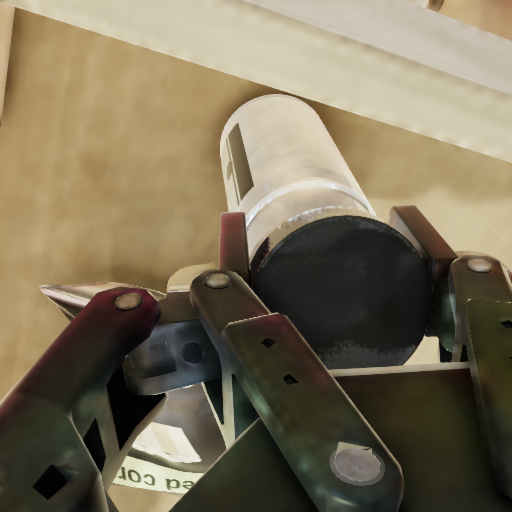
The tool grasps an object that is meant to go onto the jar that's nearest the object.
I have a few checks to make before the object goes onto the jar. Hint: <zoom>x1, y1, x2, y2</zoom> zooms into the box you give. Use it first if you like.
<zoom>140, 90, 450, 400</zoom>
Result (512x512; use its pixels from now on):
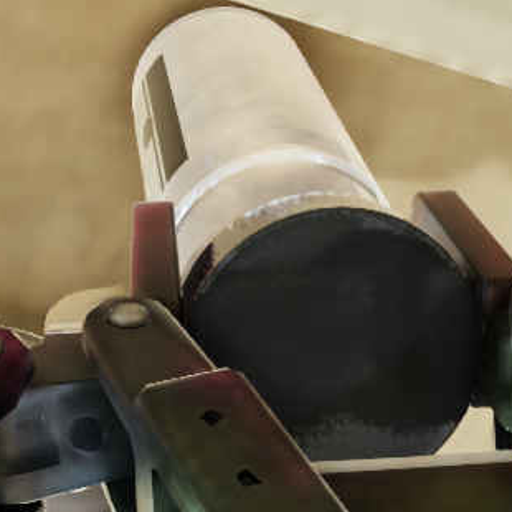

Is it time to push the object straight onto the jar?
No. Tilt the object's back end 6° to the left and 18° away from the viewer, pivoting on its leading end. Move the object 1.7 mm to the left. Then guide it straight on.
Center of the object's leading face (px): (315, 333)
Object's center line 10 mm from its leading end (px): (330, 355)
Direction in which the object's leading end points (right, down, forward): [-0.09, -0.26, 0.96]
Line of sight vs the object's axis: 22°
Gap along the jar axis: 10.1 mm
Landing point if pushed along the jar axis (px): (302, 296)
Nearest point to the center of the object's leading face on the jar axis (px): (305, 339)
